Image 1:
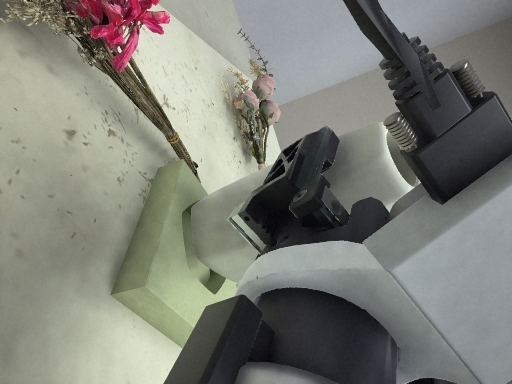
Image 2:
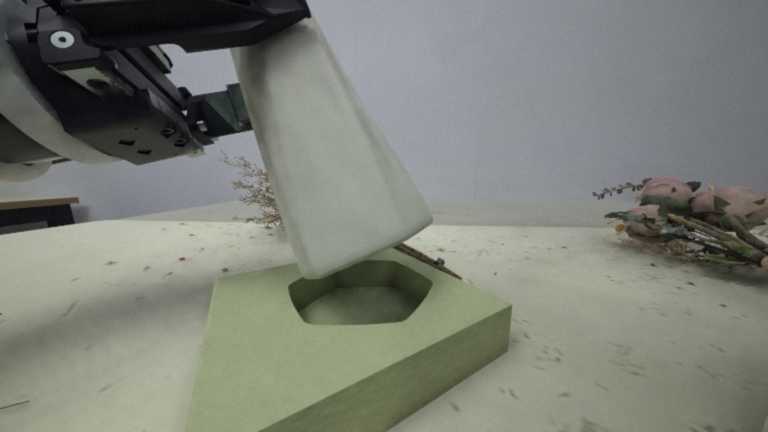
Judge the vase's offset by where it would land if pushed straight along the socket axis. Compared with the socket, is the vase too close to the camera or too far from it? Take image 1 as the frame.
Too far
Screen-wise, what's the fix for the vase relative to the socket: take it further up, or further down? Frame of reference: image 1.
Take it further down on the screen.
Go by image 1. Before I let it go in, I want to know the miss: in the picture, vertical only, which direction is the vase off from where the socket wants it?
Up
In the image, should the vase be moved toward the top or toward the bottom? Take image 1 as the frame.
Bottom
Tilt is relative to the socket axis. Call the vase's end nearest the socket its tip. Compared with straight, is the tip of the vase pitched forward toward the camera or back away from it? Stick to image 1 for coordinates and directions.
The tip is pitched back away from the camera.
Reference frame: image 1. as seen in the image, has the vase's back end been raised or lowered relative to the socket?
it's been raised.
